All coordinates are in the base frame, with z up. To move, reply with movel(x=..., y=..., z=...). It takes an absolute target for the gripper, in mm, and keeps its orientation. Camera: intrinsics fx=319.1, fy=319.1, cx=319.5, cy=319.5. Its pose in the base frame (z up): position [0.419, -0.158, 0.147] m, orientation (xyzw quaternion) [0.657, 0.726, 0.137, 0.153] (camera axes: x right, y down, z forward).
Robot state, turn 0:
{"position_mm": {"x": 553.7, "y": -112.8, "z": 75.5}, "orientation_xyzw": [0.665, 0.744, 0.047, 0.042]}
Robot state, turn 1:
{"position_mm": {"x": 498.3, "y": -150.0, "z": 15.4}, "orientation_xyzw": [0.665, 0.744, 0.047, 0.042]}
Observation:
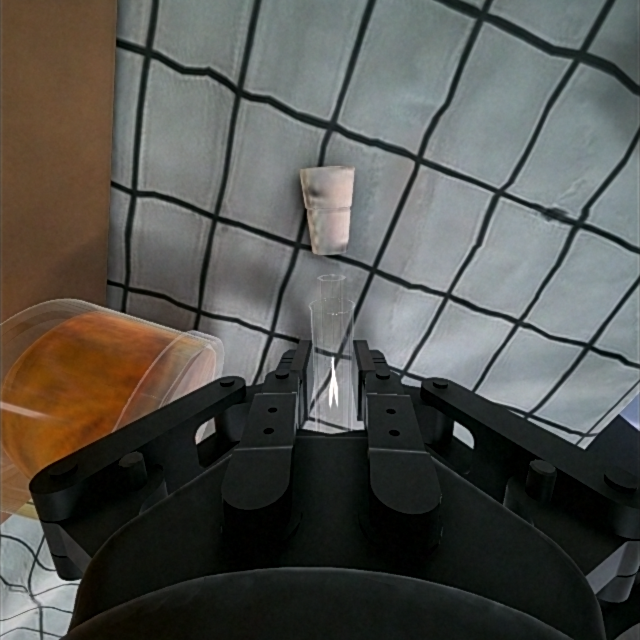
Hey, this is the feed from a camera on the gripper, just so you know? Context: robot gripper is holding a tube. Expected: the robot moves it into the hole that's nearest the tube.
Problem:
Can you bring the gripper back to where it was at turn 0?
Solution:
movel(x=553.7, y=-112.8, z=75.5)
